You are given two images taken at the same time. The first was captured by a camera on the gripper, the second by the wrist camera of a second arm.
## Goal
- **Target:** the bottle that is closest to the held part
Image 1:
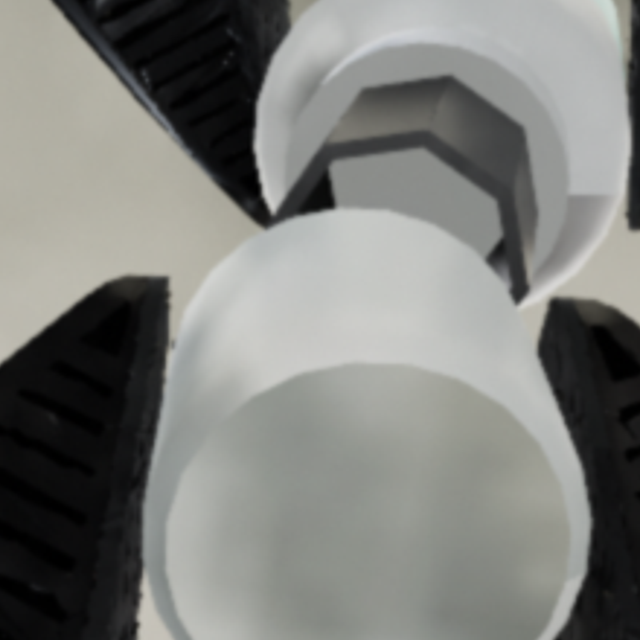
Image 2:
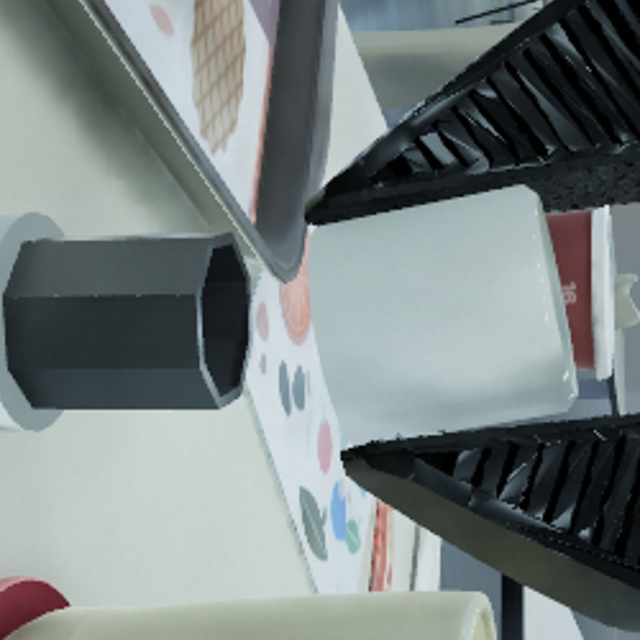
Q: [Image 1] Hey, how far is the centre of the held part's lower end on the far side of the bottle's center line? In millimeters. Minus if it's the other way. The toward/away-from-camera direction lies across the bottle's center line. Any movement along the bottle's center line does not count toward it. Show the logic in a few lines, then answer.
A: Image 1: leading end at (352, 382), bottle at (396, 257)
Image 2: leading end at (340, 336), bottle at (226, 319)
Let g be the gap along the axis, d the offset away from image 1's camera, and s the offset to the right in image 1
s ≈ 0.3 mm
In image 1 it looks 9.8 mm out along the axis: 0.3 g + 0.95 d = 9.8
In image 2 it looks 13.7 mm out along the axis: 0.95 g + 0.29 d + 0.12 s = 13.7
Solving: g = 12.4 mm, d = 6.4 mm
Answer: +6.4
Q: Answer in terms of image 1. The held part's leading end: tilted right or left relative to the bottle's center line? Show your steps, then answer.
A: Leading end at (352, 382)
20 mm back along its center line: (364, 503)
If it were straight, that would be at (309, 495)
The difference has a component of 53.8 px right
At about 15.91 px/mm, that's 53.8 / 15.91 = 3.4 mm
Its rear end leans asin(3.4 / 20) = 10° that way, so its leading end points left
Answer: left
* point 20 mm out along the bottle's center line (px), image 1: (364, 340)
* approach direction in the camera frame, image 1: [0.12, -0.25, 0.96]
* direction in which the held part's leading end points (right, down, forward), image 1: [-0.05, -0.28, 0.96]
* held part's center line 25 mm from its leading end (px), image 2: (545, 297)
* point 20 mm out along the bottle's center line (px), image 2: (391, 317)
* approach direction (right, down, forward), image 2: [-0.97, 0.02, 0.24]
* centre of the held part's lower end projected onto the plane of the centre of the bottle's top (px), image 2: (241, 336)
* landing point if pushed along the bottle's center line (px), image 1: (373, 328)
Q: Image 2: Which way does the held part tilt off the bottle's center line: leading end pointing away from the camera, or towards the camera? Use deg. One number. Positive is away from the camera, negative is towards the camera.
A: -2
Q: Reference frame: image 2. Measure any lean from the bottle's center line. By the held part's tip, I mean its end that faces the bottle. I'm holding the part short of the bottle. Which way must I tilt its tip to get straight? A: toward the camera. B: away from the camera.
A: B
